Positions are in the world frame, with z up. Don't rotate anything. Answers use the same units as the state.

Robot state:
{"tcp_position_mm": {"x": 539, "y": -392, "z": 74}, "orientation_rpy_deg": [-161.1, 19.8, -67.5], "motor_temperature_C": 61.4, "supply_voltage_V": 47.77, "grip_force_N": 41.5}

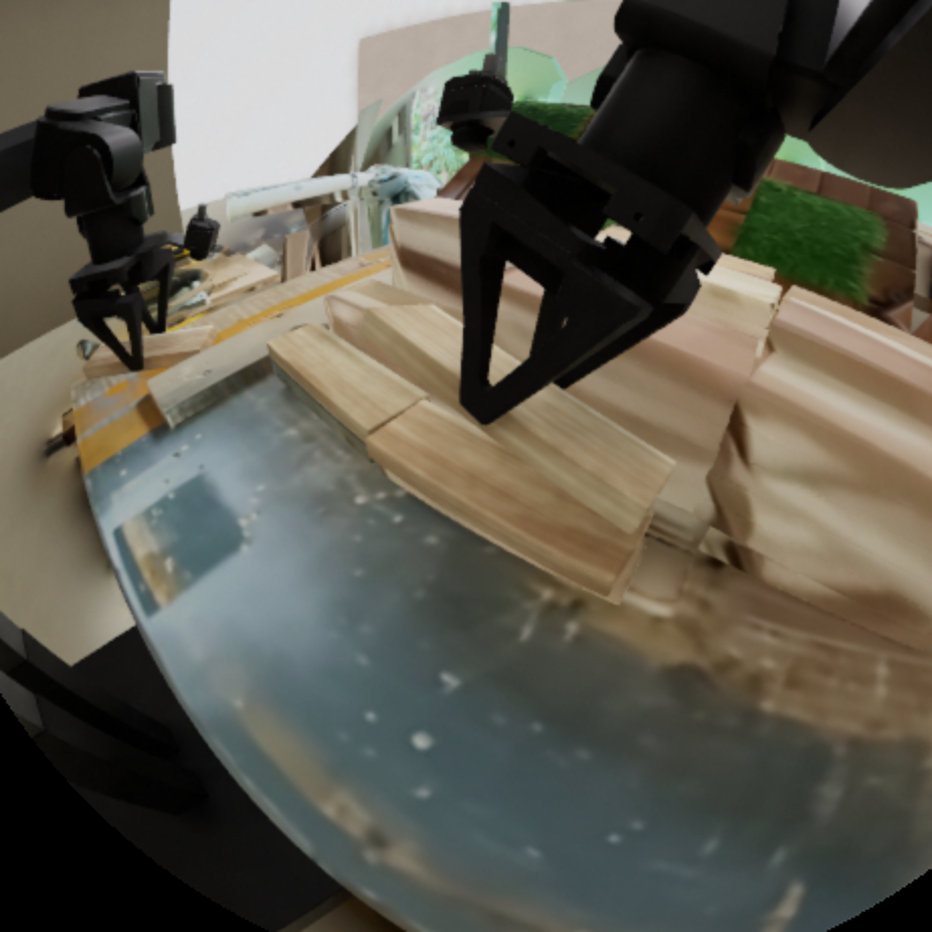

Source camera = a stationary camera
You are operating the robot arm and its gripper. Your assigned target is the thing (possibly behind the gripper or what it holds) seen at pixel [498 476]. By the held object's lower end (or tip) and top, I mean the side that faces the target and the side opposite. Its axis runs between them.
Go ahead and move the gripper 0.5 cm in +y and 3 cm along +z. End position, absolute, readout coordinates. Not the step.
{"x": 539, "y": -387, "z": 104}
